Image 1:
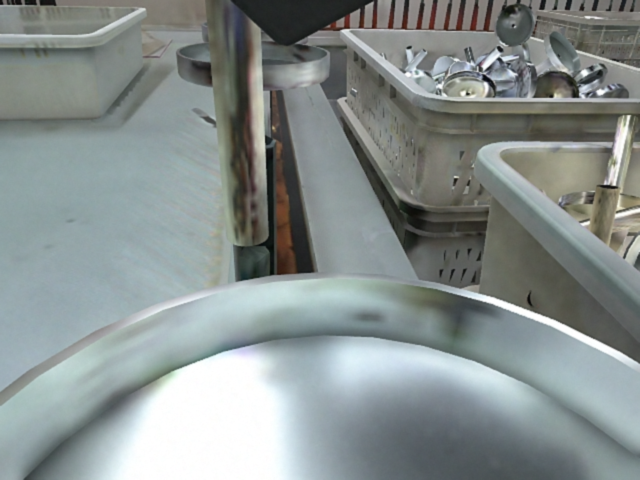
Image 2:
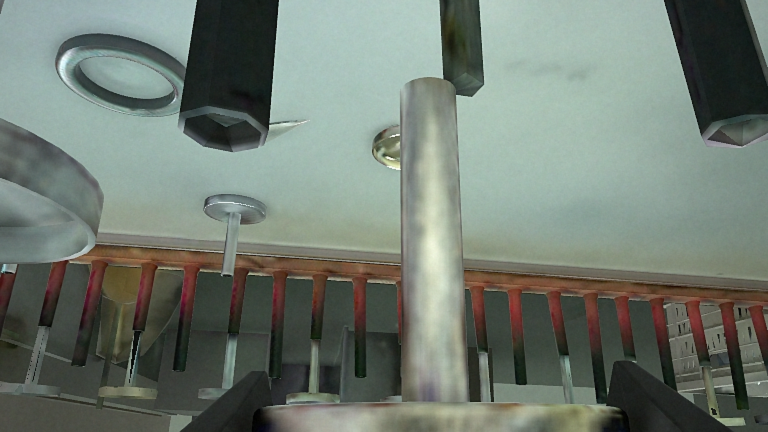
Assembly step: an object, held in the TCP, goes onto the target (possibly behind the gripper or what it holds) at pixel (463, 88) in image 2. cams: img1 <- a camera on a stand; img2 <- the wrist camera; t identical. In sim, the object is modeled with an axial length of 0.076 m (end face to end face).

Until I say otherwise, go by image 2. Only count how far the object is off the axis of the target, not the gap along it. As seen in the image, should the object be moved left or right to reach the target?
Right
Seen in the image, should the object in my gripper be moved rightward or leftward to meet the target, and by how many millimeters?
Rightward, 8 mm
